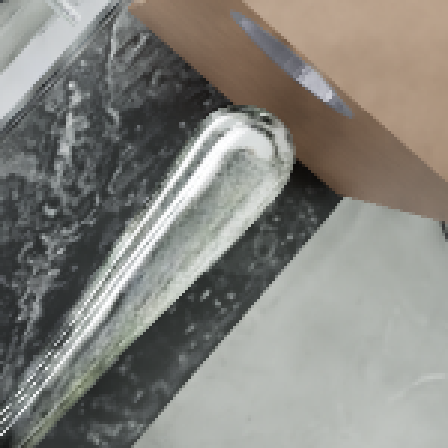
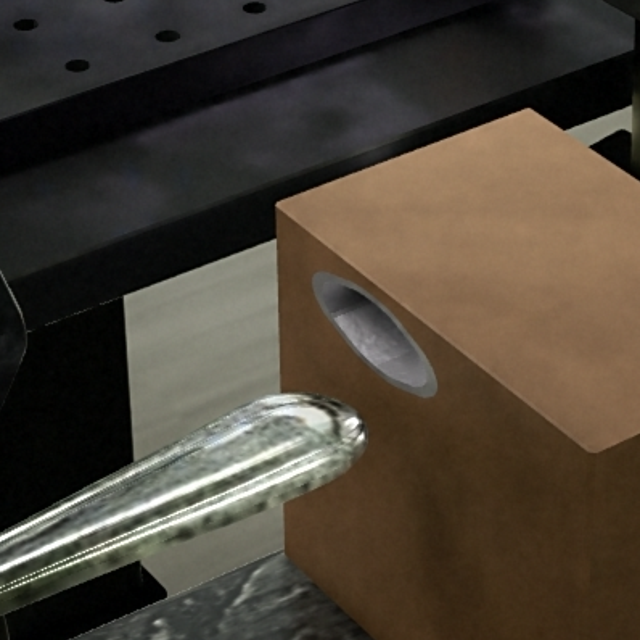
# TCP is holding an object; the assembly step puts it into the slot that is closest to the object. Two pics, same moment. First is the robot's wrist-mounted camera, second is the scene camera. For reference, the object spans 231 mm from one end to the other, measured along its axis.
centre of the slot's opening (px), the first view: (291, 64)
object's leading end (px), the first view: (276, 118)
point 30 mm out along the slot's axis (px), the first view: (197, 176)
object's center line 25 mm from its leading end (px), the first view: (199, 207)
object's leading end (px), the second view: (353, 413)
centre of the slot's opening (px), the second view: (373, 333)
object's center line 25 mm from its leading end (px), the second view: (215, 476)
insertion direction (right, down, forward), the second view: [0.82, -0.32, 0.48]
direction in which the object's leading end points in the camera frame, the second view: [0.82, -0.34, 0.47]
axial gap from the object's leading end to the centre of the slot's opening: 8.6 mm
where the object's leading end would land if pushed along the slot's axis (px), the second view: (399, 393)
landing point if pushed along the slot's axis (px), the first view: (301, 87)
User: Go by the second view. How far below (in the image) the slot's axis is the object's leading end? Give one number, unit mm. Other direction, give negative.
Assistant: +10.1
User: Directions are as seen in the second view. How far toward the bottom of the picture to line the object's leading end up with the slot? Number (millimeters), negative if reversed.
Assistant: -10.1
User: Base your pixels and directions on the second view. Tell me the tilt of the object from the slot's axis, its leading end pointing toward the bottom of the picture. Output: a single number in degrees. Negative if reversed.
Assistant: -1
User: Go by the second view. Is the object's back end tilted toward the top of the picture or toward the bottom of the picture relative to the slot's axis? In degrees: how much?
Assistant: 1° down
